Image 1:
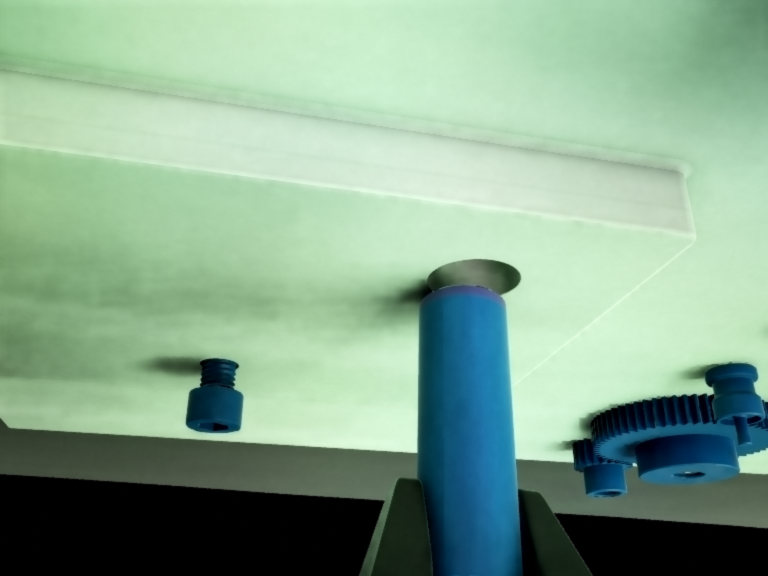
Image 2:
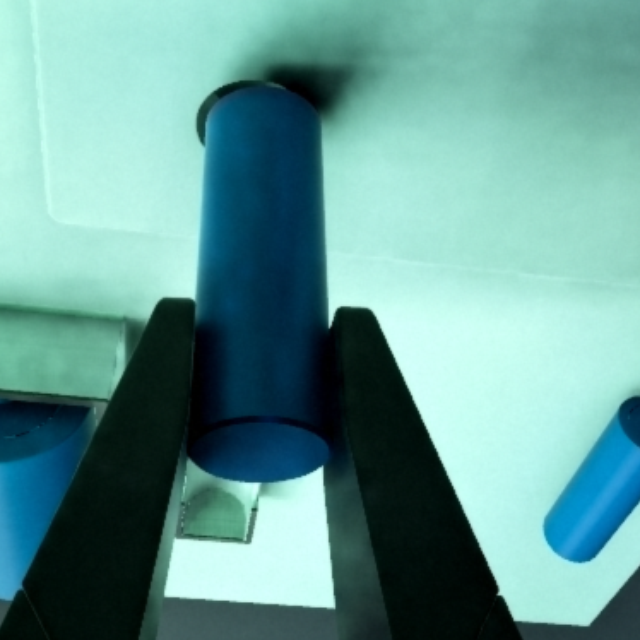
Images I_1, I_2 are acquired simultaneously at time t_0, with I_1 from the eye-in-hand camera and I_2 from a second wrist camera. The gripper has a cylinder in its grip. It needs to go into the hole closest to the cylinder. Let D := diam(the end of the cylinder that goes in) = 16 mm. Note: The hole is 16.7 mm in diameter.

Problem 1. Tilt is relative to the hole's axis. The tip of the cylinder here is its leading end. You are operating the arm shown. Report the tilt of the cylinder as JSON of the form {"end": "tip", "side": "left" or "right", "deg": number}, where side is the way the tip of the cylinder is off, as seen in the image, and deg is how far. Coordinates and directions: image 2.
{"end": "tip", "side": "left", "deg": 3}

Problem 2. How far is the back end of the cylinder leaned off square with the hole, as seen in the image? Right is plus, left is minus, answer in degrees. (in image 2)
3°

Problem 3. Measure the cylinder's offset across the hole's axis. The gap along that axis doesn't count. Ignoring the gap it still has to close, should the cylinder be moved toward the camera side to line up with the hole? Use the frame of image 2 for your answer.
No

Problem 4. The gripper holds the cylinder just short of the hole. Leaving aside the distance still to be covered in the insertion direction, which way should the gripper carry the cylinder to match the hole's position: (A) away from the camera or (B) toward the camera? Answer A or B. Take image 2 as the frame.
A

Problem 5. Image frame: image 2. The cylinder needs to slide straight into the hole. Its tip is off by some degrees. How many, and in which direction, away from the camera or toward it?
6 degrees, toward the camera.

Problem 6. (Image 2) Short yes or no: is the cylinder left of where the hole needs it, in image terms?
No
